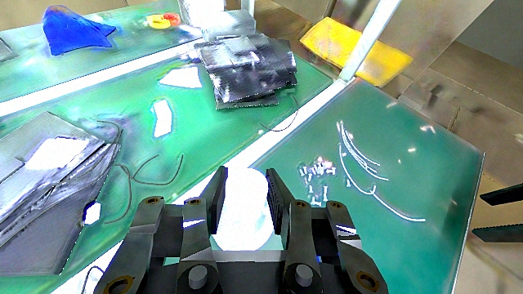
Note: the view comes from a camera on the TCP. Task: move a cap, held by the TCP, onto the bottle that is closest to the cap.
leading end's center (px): (246, 194)
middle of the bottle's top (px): (247, 202)
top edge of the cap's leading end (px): (246, 177)
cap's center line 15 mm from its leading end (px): (247, 185)
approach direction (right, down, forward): [-0.12, 0.52, 0.84]
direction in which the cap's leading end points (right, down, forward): [-0.11, 0.70, 0.70]

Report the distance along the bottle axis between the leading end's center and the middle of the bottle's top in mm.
Unclear from nearly end-on: probably 17 to 36 mm. A look from the side would settle it.
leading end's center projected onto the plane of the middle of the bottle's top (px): (245, 202)

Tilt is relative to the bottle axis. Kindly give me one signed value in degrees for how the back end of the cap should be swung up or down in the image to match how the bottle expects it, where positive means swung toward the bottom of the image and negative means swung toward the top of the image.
+13°
